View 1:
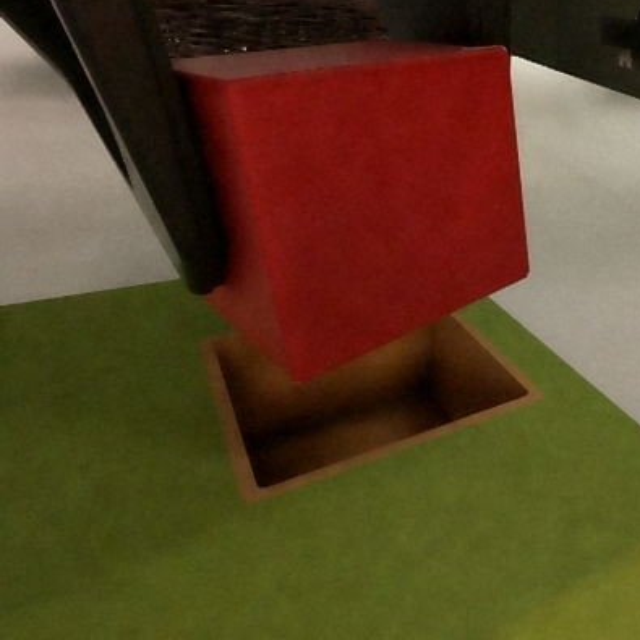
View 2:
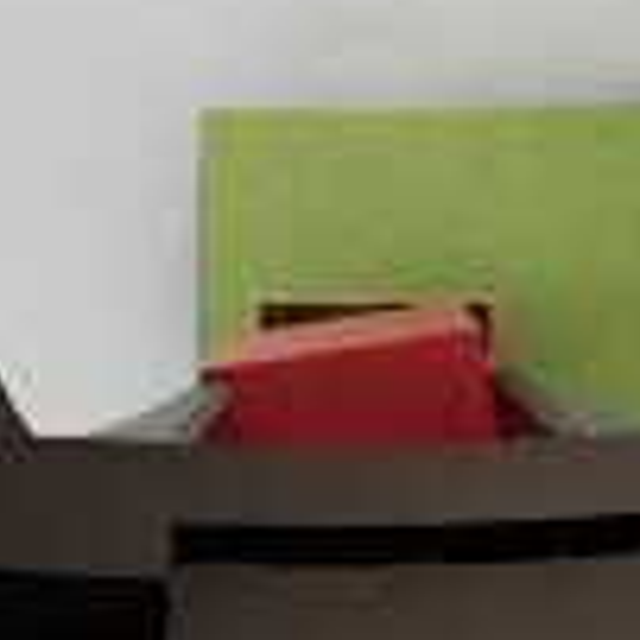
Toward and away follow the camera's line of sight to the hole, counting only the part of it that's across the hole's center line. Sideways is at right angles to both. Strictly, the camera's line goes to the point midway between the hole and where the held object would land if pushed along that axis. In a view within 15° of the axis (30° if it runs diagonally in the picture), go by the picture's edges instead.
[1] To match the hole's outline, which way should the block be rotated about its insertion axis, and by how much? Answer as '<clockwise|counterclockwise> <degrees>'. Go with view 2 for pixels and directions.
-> clockwise 9.6
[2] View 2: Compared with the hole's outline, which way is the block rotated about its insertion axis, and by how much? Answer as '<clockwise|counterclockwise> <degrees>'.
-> counterclockwise 9.6
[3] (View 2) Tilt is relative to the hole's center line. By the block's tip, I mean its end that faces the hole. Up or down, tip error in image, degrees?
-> Up 3.3°
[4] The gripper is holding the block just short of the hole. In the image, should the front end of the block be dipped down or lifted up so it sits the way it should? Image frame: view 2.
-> down
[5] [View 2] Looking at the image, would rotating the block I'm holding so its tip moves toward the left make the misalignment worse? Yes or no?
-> Yes
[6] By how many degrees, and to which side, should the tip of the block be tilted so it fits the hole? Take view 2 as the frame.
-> 8.2° to the right
